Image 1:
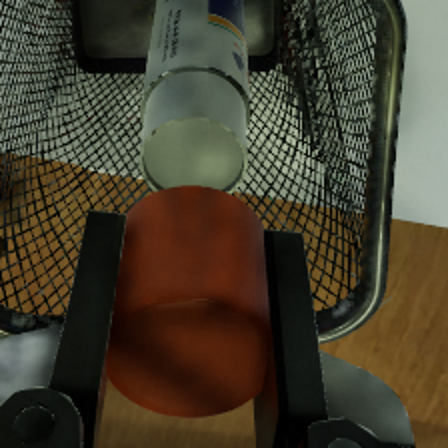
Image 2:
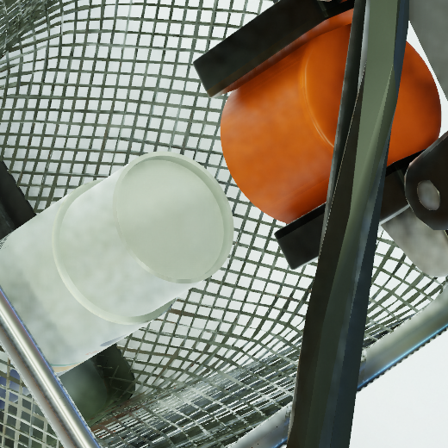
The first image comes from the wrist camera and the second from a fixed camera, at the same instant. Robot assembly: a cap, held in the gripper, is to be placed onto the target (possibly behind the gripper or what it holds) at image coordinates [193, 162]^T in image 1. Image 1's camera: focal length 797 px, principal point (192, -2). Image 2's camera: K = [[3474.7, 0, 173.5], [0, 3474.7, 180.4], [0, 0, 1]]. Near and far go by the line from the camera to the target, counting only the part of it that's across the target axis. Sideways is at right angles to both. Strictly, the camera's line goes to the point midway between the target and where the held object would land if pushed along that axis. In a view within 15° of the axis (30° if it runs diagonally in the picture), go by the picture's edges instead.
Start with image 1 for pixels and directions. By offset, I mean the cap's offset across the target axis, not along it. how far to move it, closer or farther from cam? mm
farther, 5.1 mm
